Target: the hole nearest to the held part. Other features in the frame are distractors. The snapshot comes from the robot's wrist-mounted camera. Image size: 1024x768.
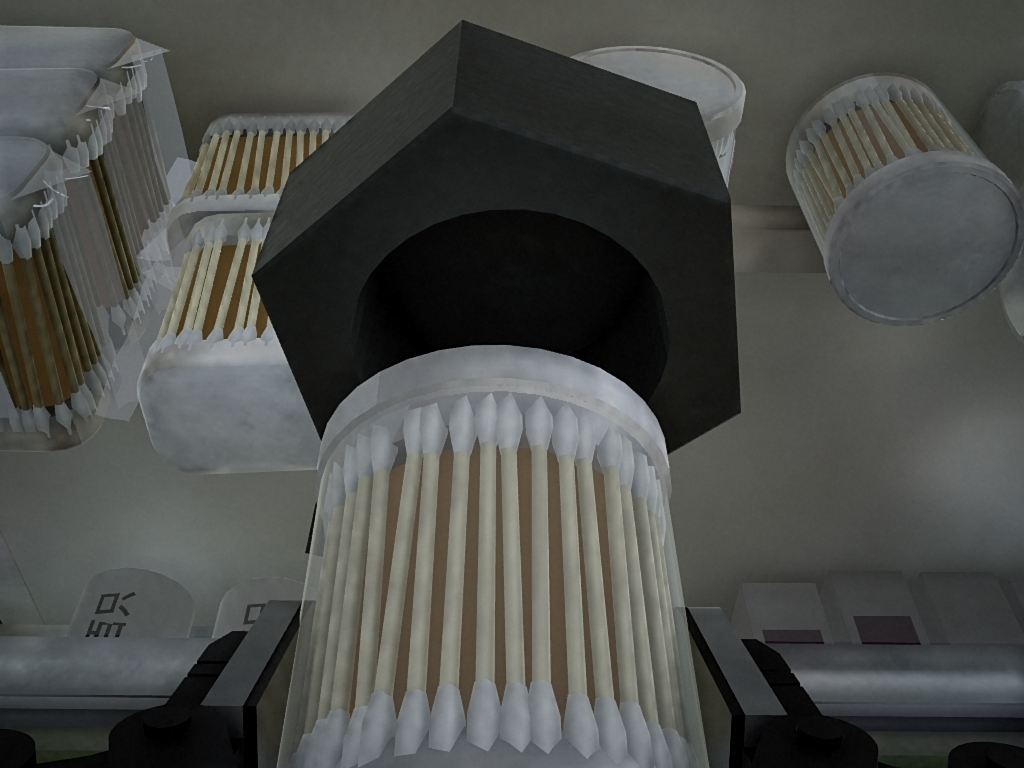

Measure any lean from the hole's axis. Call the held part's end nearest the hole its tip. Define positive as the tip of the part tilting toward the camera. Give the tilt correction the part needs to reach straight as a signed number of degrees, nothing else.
-6
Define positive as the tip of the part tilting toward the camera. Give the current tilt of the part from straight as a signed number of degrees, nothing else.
6
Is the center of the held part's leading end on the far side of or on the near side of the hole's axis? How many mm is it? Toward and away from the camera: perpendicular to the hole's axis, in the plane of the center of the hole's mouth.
far side, 6 mm
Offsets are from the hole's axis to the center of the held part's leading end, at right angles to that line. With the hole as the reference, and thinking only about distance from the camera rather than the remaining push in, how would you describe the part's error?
Further from the camera than the target
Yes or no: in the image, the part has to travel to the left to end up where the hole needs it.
No
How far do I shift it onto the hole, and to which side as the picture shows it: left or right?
3 mm to the right
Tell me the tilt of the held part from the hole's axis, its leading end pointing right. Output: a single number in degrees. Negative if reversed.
-1
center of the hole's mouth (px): (510, 350)
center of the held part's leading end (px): (493, 465)
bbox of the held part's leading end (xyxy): [320, 340, 664, 562]
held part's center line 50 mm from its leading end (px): (493, 745)
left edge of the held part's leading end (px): (321, 465)
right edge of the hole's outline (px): (669, 351)
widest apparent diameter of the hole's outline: 320 px
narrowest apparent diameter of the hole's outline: 254 px
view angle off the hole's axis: 37 degrees
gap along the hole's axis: 25 mm
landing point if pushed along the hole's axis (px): (495, 375)
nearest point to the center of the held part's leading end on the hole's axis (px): (510, 439)
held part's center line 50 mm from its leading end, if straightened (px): (489, 725)
